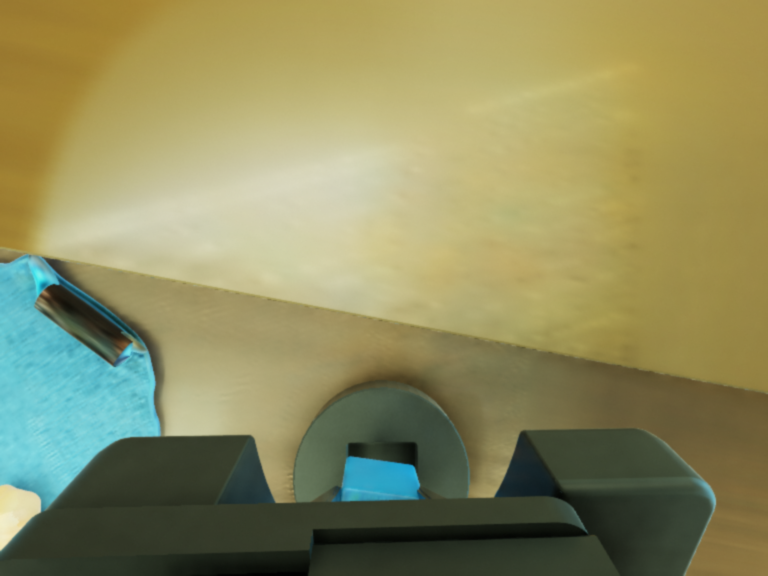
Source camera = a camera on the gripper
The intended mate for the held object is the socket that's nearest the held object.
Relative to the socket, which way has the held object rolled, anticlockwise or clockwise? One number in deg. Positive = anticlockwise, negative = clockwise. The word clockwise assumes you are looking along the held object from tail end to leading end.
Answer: -9

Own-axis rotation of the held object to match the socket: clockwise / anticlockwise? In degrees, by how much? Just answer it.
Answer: anticlockwise, 9°
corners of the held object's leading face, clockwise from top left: (346, 454), (415, 464), (405, 532), (336, 523)
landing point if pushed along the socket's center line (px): (376, 474)
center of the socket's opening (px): (381, 477)

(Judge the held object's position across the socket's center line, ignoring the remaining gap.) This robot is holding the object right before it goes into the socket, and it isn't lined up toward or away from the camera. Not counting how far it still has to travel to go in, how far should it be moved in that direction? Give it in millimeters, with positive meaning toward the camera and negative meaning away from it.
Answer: -1 mm

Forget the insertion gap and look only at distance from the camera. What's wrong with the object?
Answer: Too close to the camera.
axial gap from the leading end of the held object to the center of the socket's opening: 18 mm
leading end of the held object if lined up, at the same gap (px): (382, 496)

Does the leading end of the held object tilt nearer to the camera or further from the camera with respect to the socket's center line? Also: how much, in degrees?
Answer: 0°
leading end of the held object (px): (376, 493)
